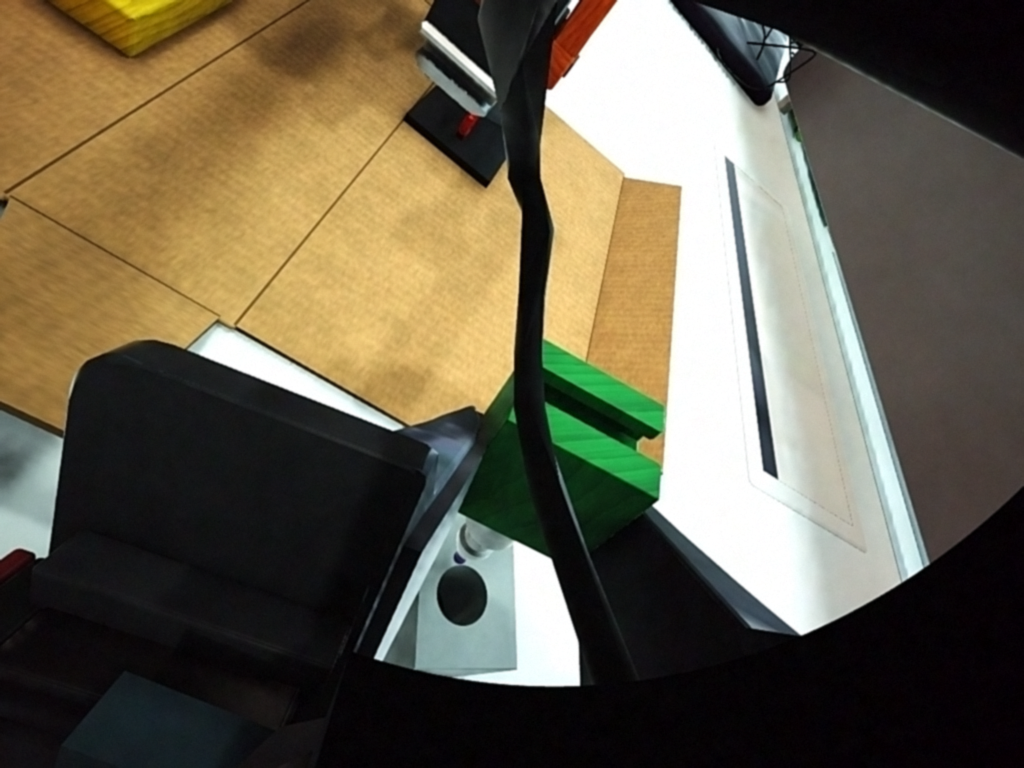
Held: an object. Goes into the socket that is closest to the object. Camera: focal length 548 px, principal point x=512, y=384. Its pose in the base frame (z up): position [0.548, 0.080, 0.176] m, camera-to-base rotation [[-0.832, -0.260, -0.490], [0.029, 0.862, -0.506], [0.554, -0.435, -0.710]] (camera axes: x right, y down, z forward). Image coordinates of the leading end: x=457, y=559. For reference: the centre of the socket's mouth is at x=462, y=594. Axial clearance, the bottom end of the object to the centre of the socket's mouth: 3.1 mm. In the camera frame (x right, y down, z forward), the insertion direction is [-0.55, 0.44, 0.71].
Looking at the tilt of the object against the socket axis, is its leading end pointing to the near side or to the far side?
Far side

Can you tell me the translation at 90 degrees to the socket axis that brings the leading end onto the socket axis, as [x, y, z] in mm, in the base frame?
[-3.4, 8.2, 0.0]

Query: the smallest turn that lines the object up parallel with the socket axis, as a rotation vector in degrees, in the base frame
[-9, -8, 0]

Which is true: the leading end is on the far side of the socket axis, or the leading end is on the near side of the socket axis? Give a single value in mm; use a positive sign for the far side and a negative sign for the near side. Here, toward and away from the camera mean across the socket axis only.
0

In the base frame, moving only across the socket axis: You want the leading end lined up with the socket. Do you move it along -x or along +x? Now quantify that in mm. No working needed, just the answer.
-x, 3 mm

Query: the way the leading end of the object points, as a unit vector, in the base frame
[-0.14, 0.16, -0.98]

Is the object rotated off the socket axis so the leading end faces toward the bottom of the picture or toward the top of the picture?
Down

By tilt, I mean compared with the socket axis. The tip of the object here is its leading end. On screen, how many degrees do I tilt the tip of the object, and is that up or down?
12°, up
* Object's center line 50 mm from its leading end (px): x=542, y=468
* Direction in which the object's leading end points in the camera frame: [-0.42, 0.60, 0.68]
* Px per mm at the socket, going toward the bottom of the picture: 3.9
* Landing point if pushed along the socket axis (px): x=452, y=562
